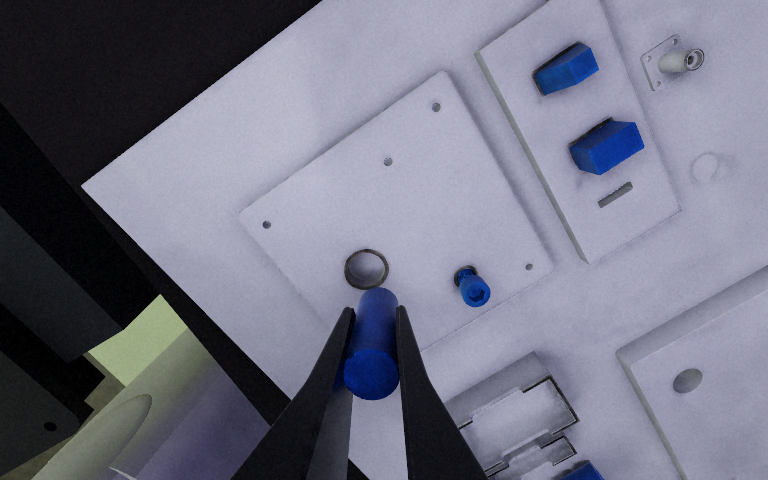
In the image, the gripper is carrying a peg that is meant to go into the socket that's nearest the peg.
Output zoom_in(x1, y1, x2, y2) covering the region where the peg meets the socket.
zoom_in(230, 190, 490, 450)
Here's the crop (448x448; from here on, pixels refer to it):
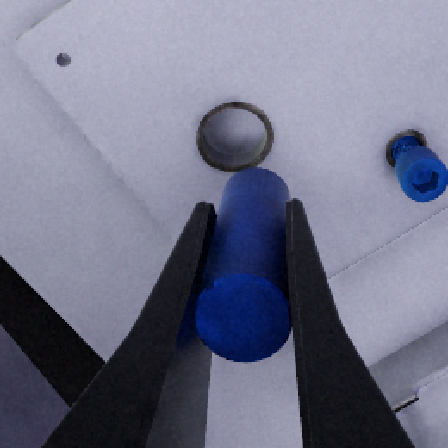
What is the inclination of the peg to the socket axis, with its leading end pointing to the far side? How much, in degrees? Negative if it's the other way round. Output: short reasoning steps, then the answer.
If it were straight, the peg would be seen about 29° from end-on
It's seen about 23° from end-on
Its back end leans 29 - 23 = 6° to the near side, so its leading end points to the far side
=> 6
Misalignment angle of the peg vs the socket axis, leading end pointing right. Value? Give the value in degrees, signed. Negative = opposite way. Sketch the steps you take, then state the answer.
Leading end at [256, 199]
30 mm back along its center line: [249, 263]
If it were straight, that would be at [266, 277]
The difference has a component of 15.7 px left
At about 5.32 px/mm, that's 15.7 / 5.32 = 3.0 mm
Its back end leans asin(3.0 / 30) = 6° that way, so its leading end points right
=> 6
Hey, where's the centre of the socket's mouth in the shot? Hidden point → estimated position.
[235, 138]
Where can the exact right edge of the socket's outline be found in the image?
[267, 134]
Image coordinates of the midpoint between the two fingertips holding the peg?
[246, 208]
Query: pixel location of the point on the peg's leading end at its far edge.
[259, 231]
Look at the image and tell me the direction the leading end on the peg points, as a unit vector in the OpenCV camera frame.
[0.03, -0.23, 0.97]
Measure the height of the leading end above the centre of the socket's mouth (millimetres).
33.2 mm
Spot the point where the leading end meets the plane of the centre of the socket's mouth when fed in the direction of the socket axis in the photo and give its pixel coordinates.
[248, 140]
